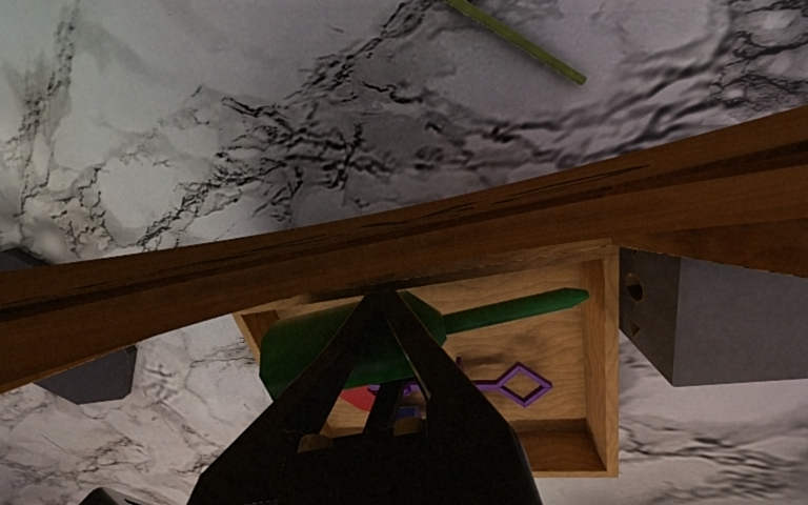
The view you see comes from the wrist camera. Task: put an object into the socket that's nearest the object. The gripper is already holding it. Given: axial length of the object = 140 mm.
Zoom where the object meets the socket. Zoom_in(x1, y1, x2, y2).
zoom_in(450, 180, 670, 400)
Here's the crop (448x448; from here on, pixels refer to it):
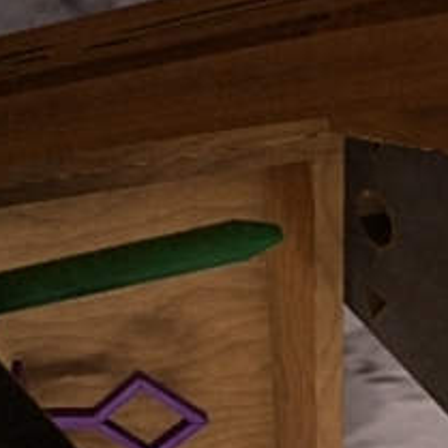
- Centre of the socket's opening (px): (374, 219)
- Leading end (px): (279, 231)
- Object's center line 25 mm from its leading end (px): (157, 258)
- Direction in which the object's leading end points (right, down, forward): [0.96, -0.24, -0.11]
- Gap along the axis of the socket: 19 mm
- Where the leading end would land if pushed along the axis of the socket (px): (386, 217)
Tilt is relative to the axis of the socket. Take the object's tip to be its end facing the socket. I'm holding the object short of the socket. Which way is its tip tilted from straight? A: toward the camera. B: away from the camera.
B
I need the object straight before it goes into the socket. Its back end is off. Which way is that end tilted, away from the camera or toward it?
Toward the camera.
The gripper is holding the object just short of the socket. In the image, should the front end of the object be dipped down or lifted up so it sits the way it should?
down
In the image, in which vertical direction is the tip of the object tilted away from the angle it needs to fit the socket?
Up
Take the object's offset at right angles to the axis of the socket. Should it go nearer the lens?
No
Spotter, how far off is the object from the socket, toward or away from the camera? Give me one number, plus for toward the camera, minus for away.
+5 mm
